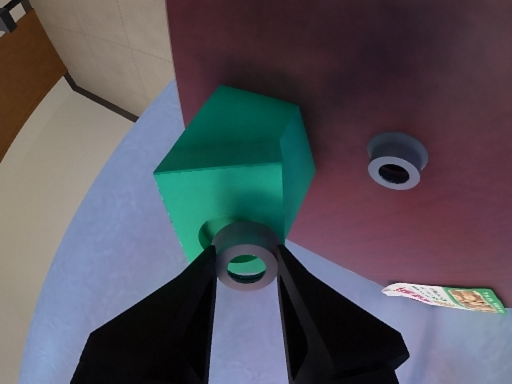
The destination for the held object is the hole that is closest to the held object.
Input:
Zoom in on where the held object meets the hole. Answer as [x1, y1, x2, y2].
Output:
[180, 140, 340, 300]
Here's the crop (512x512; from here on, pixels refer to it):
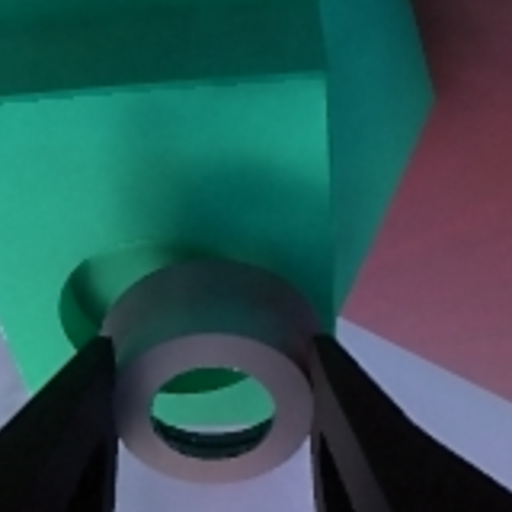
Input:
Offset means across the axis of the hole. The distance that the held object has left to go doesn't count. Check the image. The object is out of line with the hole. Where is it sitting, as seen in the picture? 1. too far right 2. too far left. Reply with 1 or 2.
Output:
1
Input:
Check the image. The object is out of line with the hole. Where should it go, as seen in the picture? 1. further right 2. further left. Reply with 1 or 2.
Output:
2
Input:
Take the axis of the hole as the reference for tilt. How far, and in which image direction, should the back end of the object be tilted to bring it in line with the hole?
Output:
2.2° to the left
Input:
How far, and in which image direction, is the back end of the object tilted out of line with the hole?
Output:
2.2° to the right
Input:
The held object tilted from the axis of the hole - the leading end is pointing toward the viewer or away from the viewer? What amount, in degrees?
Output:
away, 12.7°
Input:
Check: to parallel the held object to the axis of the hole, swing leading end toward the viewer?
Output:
yes
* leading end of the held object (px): x=212, y=356
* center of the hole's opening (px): x=168, y=325
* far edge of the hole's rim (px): x=163, y=393
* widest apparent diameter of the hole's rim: 224 px
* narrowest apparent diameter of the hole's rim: 151 px
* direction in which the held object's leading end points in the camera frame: [-0.03, -0.38, 0.92]
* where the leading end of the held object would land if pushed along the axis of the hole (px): x=214, y=329
